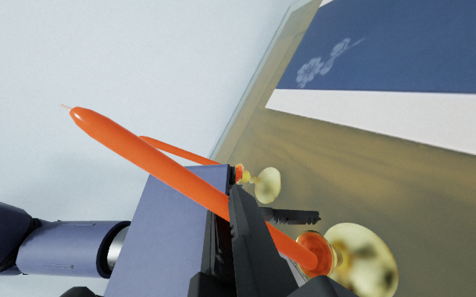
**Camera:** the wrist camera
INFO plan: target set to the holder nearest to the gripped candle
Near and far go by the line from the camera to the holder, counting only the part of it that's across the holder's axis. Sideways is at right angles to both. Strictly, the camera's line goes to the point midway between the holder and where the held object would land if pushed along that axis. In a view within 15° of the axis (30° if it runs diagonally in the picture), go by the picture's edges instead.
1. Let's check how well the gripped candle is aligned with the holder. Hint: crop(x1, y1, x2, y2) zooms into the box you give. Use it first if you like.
crop(270, 167, 400, 297)
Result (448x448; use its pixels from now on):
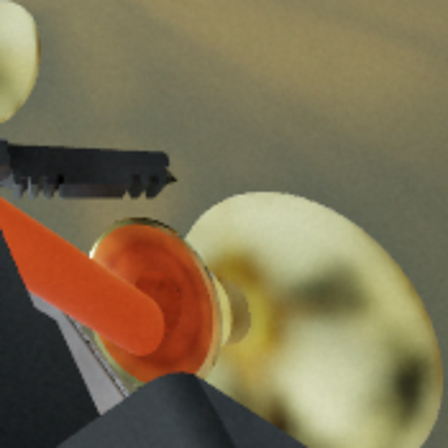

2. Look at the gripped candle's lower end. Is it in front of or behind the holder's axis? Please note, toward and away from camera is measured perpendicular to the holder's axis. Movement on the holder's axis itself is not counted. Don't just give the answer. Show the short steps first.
Leading end at (140, 324), holder at (143, 300)
Gap along the axis ≈ 10.6 mm
Pushed straight in, it lands at (169, 327)
Its miss has a component of 22.8 px toward the viewer
Scale that way ≈ 4.05 px/mm
Offset = 22.8 / 4.05 = 5.6 mm
Answer: In front

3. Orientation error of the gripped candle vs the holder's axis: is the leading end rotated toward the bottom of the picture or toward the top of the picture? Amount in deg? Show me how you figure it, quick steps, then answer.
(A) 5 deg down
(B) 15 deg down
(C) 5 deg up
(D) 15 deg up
Leading end at (140, 324)
30 mm back along its center line: (55, 270)
If it were straight, that would be at (44, 316)
The difference has a component of 47.5 px toward the top of the picture
At about 6.11 px/mm, that's 47.5 / 6.11 = 7.8 mm
Its back end leans asin(7.8 / 30) = 15° that way, so its leading end points toward the bottom of the picture
Answer: B
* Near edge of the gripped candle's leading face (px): (167, 328)
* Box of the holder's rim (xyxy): [89, 227, 210, 382]
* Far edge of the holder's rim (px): (89, 295)
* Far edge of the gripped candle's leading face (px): (116, 321)
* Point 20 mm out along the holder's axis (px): (88, 293)
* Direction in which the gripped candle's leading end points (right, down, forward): [0.71, 0.60, 0.36]
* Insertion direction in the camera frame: [0.81, 0.36, 0.47]
